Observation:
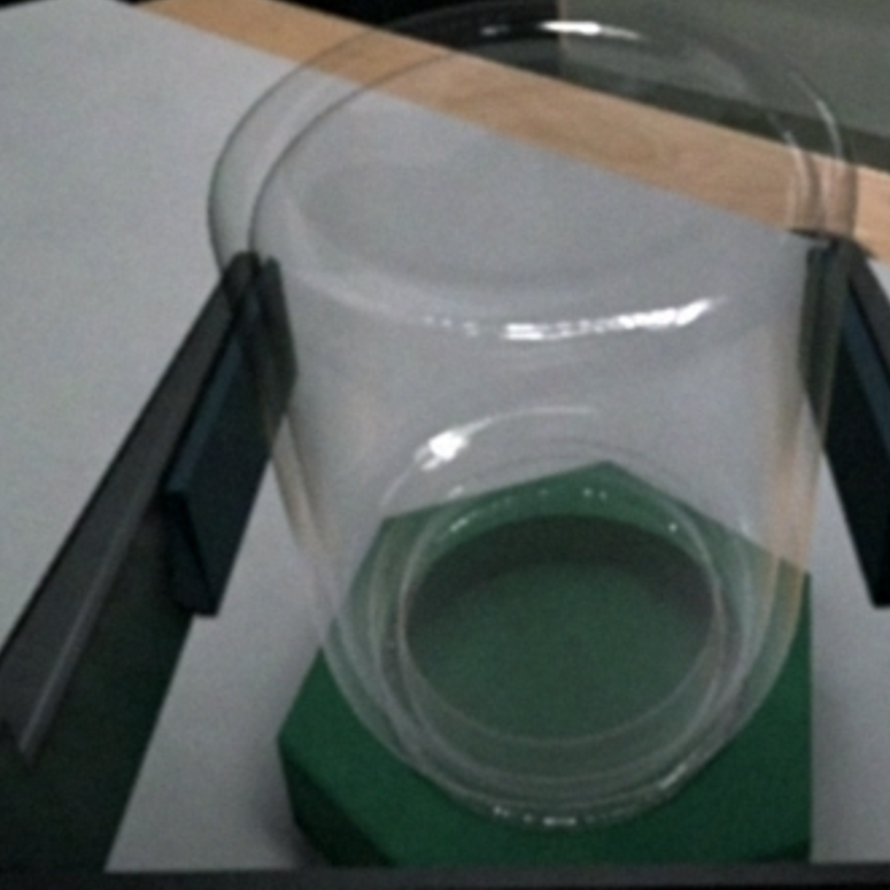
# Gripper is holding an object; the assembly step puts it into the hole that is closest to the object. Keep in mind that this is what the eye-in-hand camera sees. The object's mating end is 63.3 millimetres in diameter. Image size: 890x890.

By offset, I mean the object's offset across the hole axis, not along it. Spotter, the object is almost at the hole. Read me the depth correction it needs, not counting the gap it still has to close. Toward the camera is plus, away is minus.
-5 mm

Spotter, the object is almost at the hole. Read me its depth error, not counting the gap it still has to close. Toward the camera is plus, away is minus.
+5 mm

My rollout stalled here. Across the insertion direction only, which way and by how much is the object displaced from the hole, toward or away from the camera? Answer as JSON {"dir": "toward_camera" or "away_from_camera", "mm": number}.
{"dir": "toward_camera", "mm": 5}

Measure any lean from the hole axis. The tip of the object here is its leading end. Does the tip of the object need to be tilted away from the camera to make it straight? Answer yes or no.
no

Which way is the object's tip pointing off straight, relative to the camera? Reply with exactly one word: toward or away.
away

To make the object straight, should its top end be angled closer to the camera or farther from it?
It should be angled farther from the camera.
